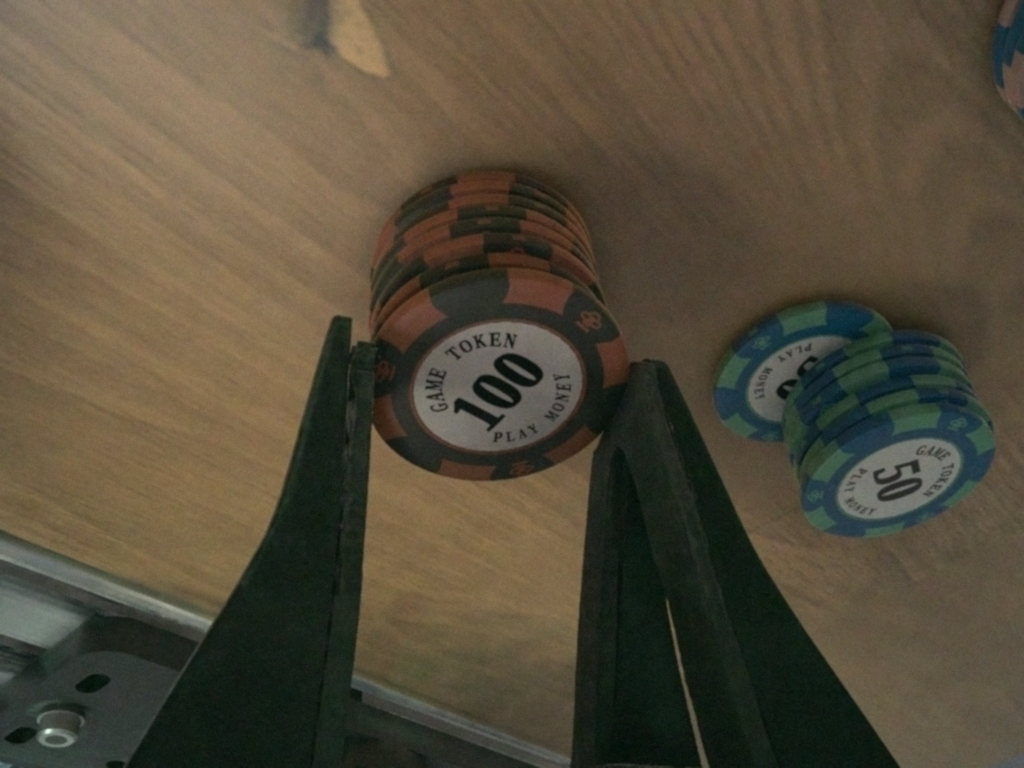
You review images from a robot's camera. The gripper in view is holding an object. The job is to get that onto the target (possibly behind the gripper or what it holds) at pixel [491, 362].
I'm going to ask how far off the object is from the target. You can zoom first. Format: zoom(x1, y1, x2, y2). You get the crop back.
zoom(240, 10, 750, 520)
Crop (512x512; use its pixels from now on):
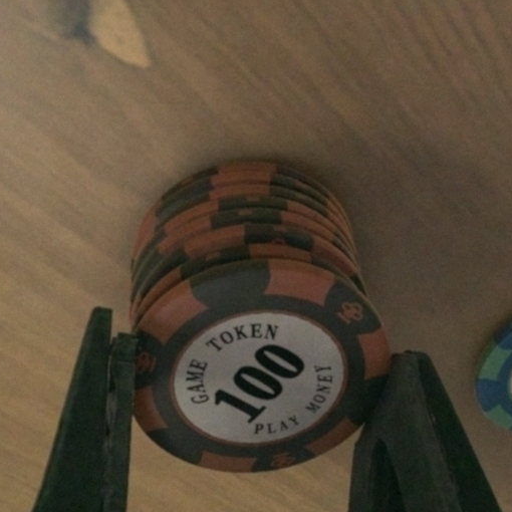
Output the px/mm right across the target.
6.1
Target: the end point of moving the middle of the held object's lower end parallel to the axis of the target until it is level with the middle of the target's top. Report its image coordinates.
[250, 324]
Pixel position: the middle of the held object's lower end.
[257, 368]
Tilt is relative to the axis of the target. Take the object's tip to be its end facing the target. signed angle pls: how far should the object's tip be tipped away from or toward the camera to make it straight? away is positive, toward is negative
-4°
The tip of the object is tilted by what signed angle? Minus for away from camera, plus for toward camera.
-4°
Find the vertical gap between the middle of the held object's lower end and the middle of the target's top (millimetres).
10.0
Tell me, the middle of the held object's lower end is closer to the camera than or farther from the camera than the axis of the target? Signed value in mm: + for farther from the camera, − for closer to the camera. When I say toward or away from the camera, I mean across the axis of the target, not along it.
-6.4
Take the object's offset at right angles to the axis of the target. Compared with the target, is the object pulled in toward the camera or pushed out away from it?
Pulled in
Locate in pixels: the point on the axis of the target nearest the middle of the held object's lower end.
[258, 397]
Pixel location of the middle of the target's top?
[252, 354]
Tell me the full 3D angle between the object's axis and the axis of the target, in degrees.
4
